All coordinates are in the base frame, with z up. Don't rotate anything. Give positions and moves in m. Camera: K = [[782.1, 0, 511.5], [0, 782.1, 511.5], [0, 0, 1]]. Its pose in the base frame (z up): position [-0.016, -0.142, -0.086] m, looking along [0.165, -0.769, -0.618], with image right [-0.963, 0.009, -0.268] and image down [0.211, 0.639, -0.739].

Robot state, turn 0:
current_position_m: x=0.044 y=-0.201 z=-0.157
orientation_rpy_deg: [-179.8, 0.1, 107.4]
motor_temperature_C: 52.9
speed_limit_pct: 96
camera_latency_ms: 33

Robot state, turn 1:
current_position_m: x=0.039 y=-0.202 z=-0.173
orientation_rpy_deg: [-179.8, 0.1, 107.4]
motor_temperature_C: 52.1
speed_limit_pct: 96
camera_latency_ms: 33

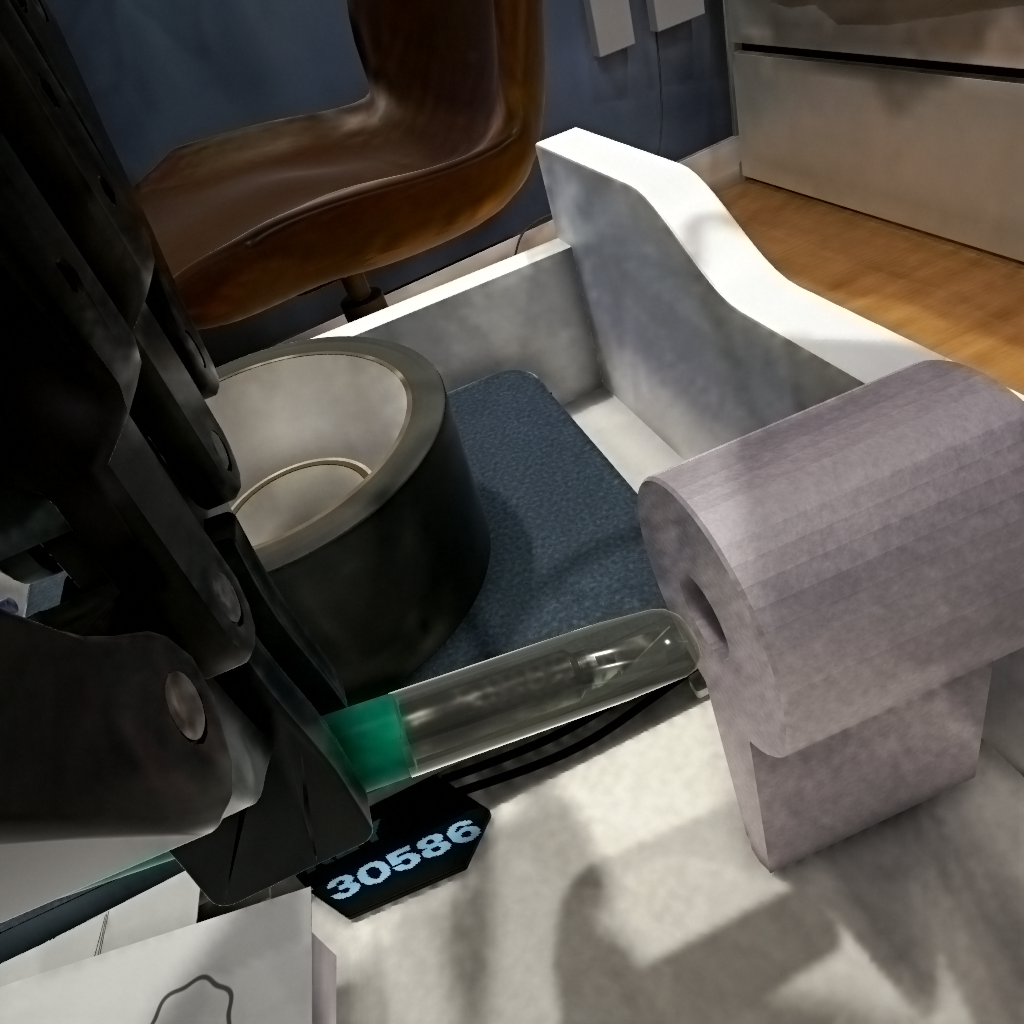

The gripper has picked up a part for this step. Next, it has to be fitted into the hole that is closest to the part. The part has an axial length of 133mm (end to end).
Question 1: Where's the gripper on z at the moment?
-0.173

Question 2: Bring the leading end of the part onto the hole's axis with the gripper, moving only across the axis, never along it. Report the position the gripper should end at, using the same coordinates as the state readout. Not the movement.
x=0.040 y=-0.205 z=-0.175
